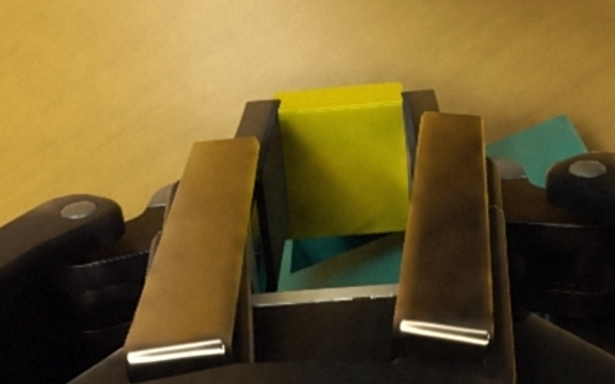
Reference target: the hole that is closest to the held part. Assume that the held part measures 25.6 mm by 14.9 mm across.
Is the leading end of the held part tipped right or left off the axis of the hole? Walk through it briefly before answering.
Leading end at (348, 221)
20 mm back along its center line: (339, 126)
If it were straight, that would be at (306, 138)
The difference has a component of 35.8 px right
At about 5.19 px/mm, that's 35.8 / 5.19 = 6.9 mm
Its back end leans asin(6.9 / 20) = 20° that way, so its leading end points left
Answer: left

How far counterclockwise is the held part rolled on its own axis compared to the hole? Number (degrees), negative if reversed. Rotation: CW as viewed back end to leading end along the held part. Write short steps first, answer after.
Across its leading end, its midline runs from (285, 227) to (412, 216)
Matched to the hole, that would run from (285, 226) to (412, 217)
So it's rolled about 1° counterclockwise
Answer: +1

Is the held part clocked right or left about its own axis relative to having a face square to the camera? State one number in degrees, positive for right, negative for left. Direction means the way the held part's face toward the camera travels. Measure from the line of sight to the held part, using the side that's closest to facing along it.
-2

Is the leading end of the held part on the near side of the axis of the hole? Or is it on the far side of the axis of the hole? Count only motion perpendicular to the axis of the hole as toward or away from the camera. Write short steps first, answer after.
Leading end at (348, 221), hole at (350, 229)
Gap along the axis ≈ 7.4 mm
Pushed straight in, it lands at (363, 251)
Its miss has a component of 25.2 px to the near side
Scale that way ≈ 2.17 px/mm
Offset = 25.2 / 2.17 = 11.6 mm
Answer: near side

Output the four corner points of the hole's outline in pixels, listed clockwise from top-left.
(292, 233), (408, 186), (414, 224), (289, 274)

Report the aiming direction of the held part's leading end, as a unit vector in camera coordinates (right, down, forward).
[0.08, 0.93, 0.35]

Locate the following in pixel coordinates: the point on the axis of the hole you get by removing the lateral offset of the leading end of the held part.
(336, 201)
